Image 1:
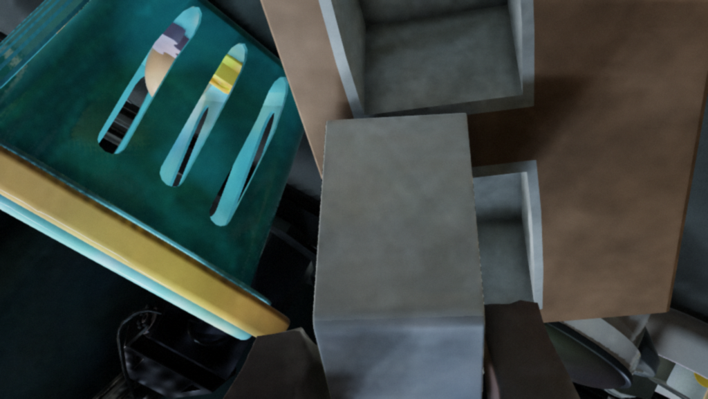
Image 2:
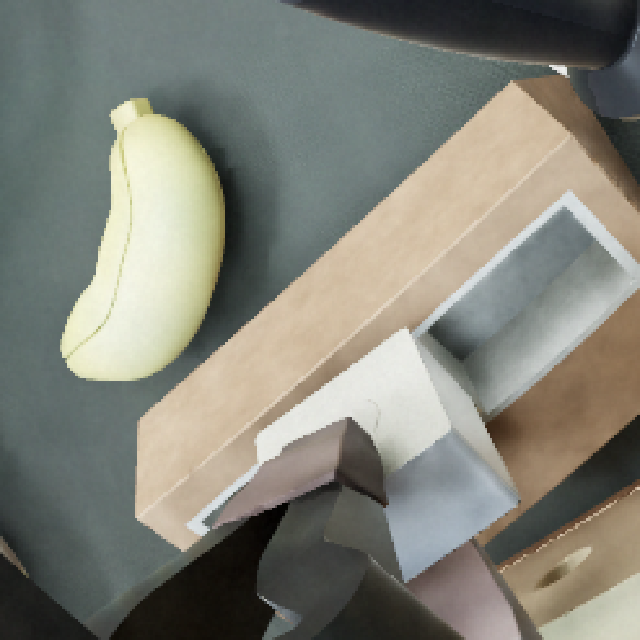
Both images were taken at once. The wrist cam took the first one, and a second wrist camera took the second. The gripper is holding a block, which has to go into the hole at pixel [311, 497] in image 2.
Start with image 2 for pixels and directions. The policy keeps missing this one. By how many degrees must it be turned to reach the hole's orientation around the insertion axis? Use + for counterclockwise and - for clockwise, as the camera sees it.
5.5°

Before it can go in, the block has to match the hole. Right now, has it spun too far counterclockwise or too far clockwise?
clockwise

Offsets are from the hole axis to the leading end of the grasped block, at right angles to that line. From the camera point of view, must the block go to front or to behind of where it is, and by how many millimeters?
To behind, 19.0 mm

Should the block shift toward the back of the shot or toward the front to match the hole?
Toward the back

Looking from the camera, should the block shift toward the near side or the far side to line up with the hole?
Far side

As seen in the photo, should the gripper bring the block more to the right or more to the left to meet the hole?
It should bring it more to the left.

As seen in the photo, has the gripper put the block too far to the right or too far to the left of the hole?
It has put it too far to the right.

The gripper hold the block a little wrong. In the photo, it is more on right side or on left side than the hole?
Right side
